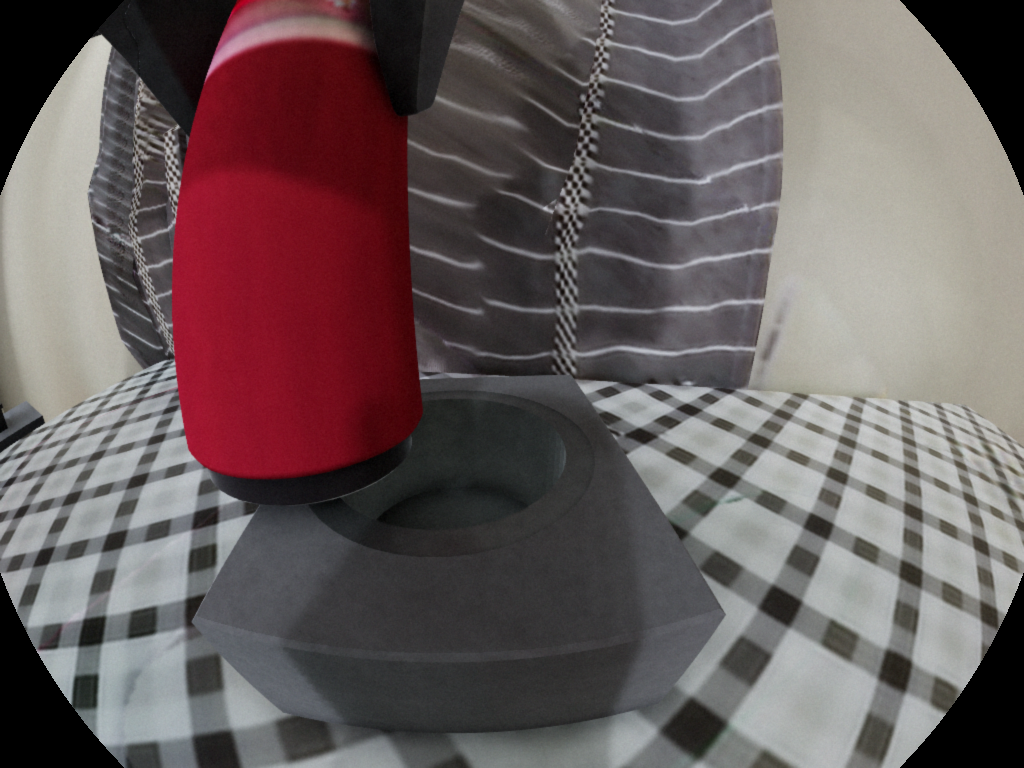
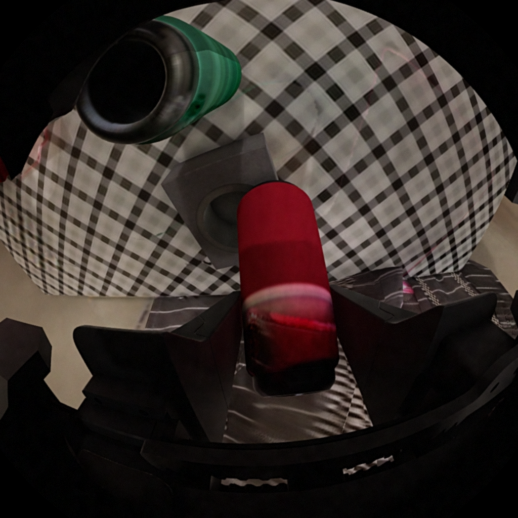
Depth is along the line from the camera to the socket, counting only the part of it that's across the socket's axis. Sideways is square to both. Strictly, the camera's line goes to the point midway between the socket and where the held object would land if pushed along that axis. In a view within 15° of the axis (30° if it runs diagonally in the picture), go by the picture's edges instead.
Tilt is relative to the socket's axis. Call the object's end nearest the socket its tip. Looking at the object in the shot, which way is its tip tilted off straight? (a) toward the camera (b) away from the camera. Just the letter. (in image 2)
a

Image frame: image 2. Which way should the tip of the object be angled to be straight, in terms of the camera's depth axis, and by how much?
Away from the camera, 7°

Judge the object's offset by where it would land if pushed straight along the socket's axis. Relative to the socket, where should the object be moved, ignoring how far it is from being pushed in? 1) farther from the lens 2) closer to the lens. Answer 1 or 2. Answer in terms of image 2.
1

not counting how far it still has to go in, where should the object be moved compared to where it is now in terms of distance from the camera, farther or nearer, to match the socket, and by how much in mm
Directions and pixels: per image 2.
farther, 15 mm

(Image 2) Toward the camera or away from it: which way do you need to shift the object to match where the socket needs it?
Away

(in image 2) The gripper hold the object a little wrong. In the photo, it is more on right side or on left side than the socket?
Right side
